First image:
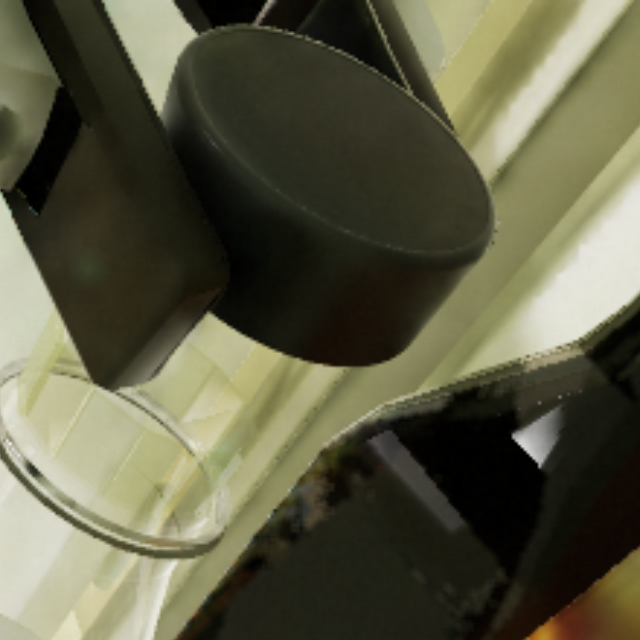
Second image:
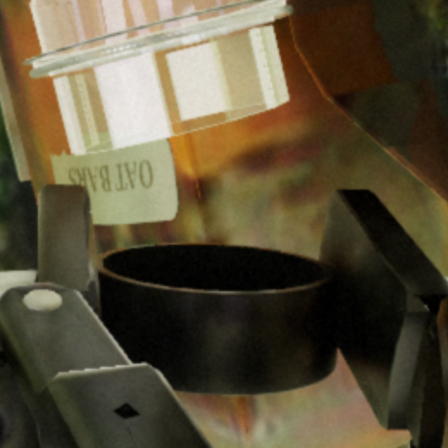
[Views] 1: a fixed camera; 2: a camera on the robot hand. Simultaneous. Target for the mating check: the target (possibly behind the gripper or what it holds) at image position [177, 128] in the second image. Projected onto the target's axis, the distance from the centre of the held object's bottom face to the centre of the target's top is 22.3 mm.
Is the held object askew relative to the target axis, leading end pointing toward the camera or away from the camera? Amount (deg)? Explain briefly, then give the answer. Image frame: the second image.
Leading end at (212, 263)
10 mm back along its center line: (210, 324)
If it were straight, that would be at (225, 323)
The difference has a component of 0.5 px away from the camera
At about 1.56 px/mm, that's 0.5 / 1.56 = 0.3 mm
Its rear end leans asin(0.3 / 10) = 2° that way, so its leading end points toward the camera
=> 2° toward
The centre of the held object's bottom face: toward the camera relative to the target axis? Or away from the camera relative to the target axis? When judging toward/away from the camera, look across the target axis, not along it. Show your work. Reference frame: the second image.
The second image: leading end at (212, 263), target at (177, 128)
The first image: leading end at (282, 255), target at (160, 375)
Let g be the gap along the axis, d the offset away from the second image's camera, and s the offset to the right in the second image
s ≈ 0.6 mm
In the second image it looks 22.0 mm out along the axis: 1.0 g - 0.06 d = 22.0
In the first image it looks 4.8 mm across the axis (right is positive): 0.89 d + 0.45 s = 4.8
Solving: g = 22.3 mm, d = 5.1 mm
=> Away
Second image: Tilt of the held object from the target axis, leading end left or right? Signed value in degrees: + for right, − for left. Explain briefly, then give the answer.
Leading end at (212, 263)
10 mm back along its center line: (210, 324)
If it were straight, that would be at (225, 323)
The difference has a component of 15.2 px left
At about 6.34 px/mm, that's 15.2 / 6.34 = 2.4 mm
Its rear end leans asin(2.4 / 10) = 14° that way, so its leading end points right
=> 14
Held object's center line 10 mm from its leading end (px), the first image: (323, 180)
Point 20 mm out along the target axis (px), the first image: (241, 244)
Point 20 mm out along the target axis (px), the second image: (206, 256)
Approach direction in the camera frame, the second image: [-0.24, -0.97, -0.11]
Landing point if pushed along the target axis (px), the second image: (181, 126)
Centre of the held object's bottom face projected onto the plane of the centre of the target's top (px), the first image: (187, 400)
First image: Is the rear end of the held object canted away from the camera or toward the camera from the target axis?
Toward
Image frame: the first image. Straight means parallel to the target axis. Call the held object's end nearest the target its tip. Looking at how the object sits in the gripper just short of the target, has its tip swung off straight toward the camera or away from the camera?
Its tip has swung 13° away from the camera.
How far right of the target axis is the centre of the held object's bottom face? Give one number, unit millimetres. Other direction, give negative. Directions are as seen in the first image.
4.8
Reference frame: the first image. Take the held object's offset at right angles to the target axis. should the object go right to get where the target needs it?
no
